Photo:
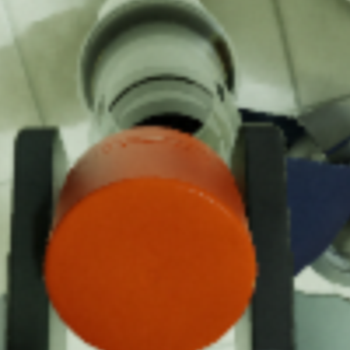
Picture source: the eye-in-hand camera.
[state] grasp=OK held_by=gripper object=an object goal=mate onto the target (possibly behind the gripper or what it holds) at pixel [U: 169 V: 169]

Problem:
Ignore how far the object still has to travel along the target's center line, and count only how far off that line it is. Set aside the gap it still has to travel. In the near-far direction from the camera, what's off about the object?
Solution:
It's too far from the camera.
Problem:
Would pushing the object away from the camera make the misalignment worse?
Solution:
Yes
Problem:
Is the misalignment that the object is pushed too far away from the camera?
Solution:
Yes
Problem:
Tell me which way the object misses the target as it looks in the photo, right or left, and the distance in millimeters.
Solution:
Left, 4 millimeters
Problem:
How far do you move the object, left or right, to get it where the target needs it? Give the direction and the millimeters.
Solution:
4 mm right
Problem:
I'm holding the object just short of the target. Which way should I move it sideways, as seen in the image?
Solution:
Right.
